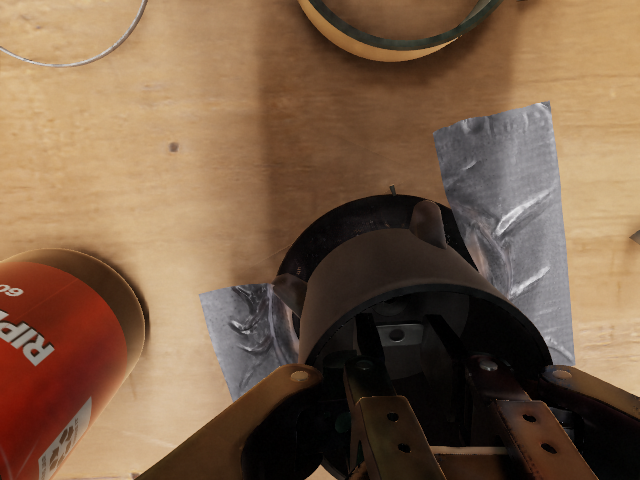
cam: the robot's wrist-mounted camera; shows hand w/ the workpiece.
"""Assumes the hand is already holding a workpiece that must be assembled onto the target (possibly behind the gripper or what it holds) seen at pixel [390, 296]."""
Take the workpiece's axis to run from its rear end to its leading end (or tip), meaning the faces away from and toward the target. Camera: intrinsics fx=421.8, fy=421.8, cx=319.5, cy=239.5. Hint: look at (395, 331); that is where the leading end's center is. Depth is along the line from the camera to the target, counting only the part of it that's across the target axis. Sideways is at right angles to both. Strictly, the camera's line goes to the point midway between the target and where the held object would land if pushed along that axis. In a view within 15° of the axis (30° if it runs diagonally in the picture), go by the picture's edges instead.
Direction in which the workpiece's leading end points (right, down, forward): [0.00, -0.36, 0.93]
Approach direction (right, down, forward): [-0.01, -0.26, 0.97]
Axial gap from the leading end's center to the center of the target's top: 21.0 mm
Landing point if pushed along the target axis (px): (386, 309)

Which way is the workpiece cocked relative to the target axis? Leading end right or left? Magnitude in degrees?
Right, 3 deg

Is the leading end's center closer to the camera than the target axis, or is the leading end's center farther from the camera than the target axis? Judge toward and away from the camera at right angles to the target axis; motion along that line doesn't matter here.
Farther

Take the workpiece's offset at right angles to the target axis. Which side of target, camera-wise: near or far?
Far.

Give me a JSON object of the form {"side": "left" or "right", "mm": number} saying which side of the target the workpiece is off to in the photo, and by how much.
{"side": "left", "mm": 3.6}
